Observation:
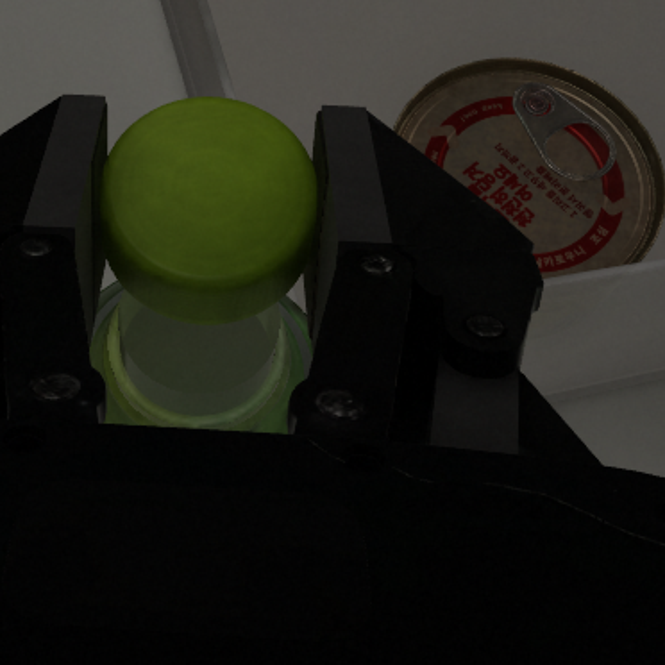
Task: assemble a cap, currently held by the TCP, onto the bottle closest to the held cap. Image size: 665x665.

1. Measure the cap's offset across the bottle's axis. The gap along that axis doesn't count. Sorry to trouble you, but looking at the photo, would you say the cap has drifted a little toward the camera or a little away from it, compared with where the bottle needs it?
away

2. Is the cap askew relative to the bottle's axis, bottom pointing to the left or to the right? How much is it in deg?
1° right

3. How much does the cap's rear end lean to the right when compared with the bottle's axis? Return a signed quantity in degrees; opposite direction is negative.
-1

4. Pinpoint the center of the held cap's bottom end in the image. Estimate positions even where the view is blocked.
(206, 226)

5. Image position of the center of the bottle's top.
(199, 316)

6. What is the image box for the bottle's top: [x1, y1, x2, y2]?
[118, 243, 280, 394]

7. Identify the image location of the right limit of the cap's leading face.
(313, 234)

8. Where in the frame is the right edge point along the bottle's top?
(281, 323)

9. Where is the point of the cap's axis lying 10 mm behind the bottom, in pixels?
(208, 193)

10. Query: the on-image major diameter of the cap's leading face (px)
213

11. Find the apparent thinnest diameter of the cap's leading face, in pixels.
191

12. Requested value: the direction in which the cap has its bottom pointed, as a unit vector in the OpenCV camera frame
[0.03, 0.43, 0.90]

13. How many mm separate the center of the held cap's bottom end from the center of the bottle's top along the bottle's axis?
25 mm

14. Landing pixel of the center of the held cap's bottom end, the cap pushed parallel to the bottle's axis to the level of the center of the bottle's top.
(201, 296)
